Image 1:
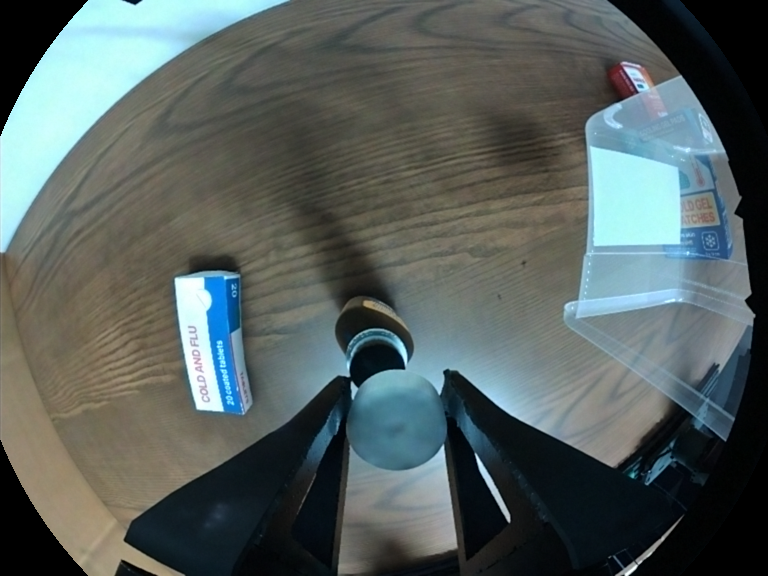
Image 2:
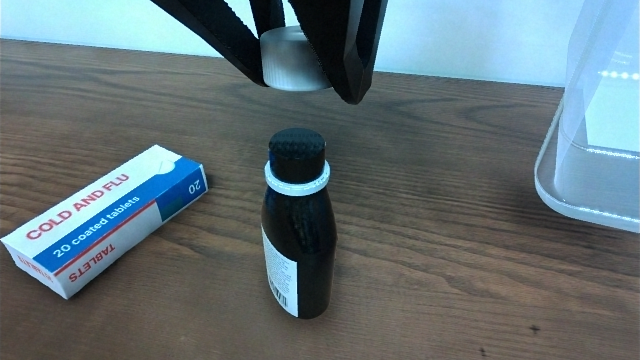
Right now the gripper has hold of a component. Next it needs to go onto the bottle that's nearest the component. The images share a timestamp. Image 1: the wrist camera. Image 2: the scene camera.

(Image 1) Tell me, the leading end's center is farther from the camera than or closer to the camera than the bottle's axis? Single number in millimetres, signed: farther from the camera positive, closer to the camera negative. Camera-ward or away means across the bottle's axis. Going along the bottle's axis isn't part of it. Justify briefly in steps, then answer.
Image 1: leading end at (397, 411), bottle at (377, 371)
Image 2: leading end at (305, 77), bottle at (297, 142)
Let g be the gap along the axis, d the offset away from image 1's camera, and s the offset to the right in image 1
s ≈ 5.2 mm
In image 1 it looks 14.4 mm out along the axis: 0.38 g + 0.92 d - 0.05 s = 14.4
In image 2 it looks 23.5 mm out along the axis: 0.84 g - 0.5 d - 0.24 s = 23.5
Solving: g = 31.3 mm, d = 3.0 mm
Answer: 3.0
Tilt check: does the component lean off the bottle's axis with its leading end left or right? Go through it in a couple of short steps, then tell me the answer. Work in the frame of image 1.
Leading end at (397, 411)
10 mm back along its center line: (396, 425)
If it were straight, that would be at (400, 426)
The difference has a component of 3.2 px left
At about 3.28 px/mm, that's 3.2 / 3.28 = 1.0 mm
Its back end leans asin(1.0 / 10) = 6° that way, so its leading end points right
Answer: right
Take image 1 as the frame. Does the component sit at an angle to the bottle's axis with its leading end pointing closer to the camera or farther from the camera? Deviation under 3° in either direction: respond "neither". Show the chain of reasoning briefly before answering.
If it were straight, the component would be seen about 31° from end-on
It's seen about 27° from end-on
Its back end leans 31 - 27 = 4° closer to the camera, so its leading end points farther from the camera
Answer: farther
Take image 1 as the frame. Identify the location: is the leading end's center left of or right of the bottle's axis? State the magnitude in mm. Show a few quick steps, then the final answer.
Leading end at (397, 411), bottle at (377, 371)
Gap along the axis ≈ 31.4 mm
Pushed straight on, it lands at (390, 375)
Its miss has a component of 11.9 px right
Scale that way ≈ 2.29 px/mm
Offset = 11.9 / 2.29 = 5.2 mm
Answer: 5.2 mm right
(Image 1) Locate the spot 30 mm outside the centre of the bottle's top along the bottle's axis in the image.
(380, 403)
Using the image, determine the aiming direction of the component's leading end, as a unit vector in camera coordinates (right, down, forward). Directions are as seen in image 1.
[0.05, -0.03, 1.00]
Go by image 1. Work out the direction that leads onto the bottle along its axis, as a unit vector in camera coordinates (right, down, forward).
[-0.05, -0.09, 0.99]
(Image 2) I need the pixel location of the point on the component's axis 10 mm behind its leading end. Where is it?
(304, 49)
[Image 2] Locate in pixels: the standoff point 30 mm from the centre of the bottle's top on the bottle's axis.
(296, 75)
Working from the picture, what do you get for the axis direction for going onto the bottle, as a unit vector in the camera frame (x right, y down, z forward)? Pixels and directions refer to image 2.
[-0.03, 0.77, 0.64]
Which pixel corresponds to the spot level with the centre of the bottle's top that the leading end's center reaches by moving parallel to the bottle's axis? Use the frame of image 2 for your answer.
(305, 148)
